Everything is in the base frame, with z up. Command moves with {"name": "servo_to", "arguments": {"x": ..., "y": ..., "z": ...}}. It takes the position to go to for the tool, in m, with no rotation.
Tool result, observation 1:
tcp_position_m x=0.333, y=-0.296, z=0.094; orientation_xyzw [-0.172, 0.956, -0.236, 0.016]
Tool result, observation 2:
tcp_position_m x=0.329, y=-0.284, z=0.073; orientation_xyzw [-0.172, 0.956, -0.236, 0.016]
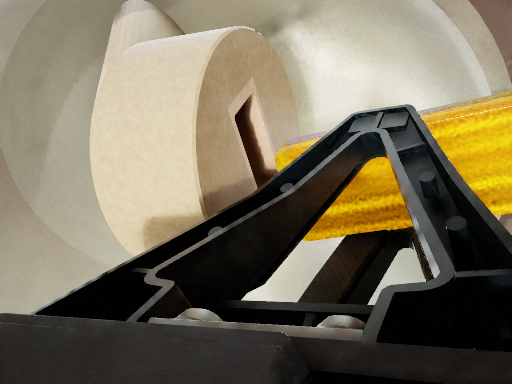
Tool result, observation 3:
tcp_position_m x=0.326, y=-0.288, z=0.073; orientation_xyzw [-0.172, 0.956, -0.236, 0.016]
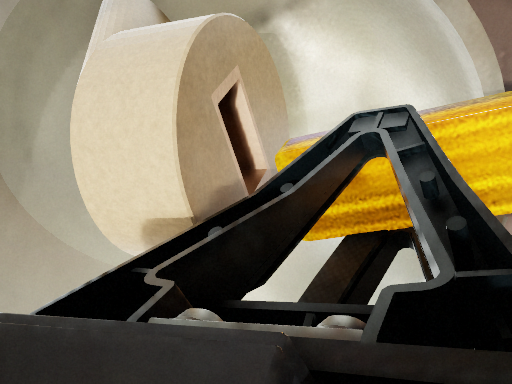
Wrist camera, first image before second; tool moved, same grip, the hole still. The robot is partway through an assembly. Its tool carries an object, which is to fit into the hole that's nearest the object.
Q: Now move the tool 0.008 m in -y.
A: {"name": "servo_to", "arguments": {"x": 0.326, "y": -0.296, "z": 0.073}}
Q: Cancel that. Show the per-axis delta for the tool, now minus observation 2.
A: x=-0.003, y=-0.004, z=0.000
